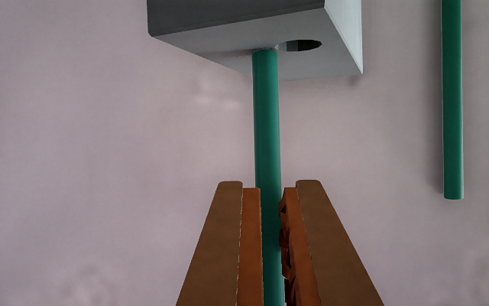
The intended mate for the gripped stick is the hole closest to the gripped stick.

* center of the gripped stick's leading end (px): [264, 52]
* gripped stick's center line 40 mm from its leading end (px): [270, 265]
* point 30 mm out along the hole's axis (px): [303, 209]
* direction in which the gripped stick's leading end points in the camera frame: [-0.03, -1.00, 0.03]
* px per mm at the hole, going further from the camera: 1.4
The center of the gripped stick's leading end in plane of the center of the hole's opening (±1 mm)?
yes
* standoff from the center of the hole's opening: 0 mm
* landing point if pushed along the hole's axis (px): [264, 50]
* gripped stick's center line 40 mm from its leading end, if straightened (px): [271, 261]
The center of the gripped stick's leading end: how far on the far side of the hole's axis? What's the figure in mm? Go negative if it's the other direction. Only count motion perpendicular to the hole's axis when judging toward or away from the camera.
2
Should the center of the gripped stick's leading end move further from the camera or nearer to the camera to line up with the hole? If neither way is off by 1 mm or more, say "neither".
nearer
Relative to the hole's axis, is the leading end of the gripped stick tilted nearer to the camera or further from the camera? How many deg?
further, 4 deg
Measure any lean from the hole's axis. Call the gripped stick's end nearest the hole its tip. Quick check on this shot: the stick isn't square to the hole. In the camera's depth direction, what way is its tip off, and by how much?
Away from the camera, 4°
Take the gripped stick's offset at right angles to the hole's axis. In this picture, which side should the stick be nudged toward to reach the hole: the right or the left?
It should be nudged toward the right.
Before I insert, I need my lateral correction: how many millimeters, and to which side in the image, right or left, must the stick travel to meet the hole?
6 mm, right
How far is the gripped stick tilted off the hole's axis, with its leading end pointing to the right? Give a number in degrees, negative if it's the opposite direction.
0
